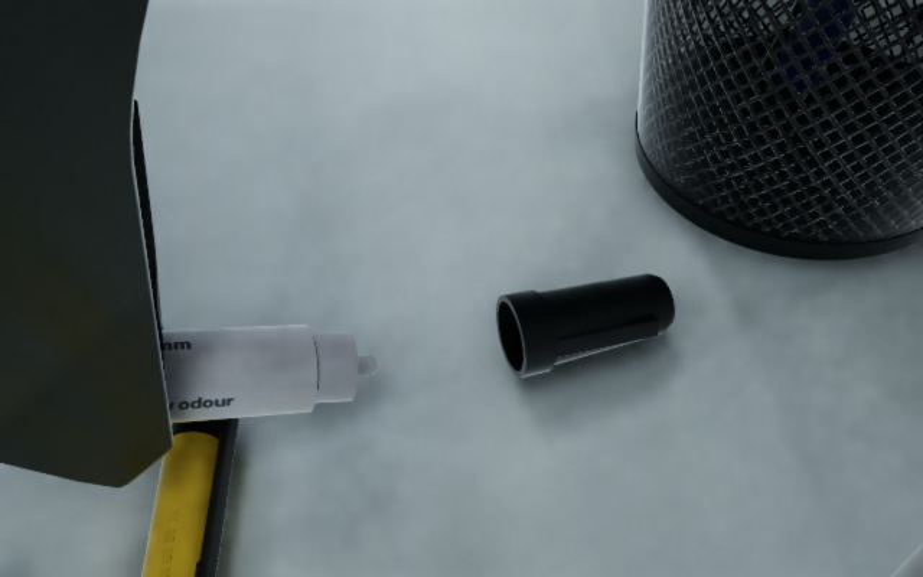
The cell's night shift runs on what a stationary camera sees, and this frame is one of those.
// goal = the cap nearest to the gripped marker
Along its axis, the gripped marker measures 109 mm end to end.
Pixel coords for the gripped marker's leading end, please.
(377, 364)
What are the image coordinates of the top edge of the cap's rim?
(502, 301)
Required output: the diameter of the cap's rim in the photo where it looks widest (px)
71 px
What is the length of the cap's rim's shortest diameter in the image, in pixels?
20 px
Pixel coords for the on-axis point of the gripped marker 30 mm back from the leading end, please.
(209, 375)
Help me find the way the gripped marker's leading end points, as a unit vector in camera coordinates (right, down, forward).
[0.92, -0.02, 0.40]
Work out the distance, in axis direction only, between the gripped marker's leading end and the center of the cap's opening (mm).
26.9 mm
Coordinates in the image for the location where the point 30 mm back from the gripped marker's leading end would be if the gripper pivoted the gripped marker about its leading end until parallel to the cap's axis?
(212, 402)
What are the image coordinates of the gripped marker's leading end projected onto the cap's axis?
(376, 367)
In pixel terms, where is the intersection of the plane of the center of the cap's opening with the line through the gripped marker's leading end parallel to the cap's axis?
(513, 333)
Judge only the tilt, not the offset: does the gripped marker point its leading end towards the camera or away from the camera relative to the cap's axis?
Away
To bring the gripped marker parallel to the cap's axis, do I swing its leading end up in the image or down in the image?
Up
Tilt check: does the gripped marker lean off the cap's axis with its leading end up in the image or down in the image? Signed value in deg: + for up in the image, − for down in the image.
-9
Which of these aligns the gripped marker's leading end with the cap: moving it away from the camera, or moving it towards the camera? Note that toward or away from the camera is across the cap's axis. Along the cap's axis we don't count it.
Away
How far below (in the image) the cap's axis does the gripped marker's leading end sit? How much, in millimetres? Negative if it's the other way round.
-0.4
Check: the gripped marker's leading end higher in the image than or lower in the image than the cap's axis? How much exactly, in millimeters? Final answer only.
Higher, 0.4 mm
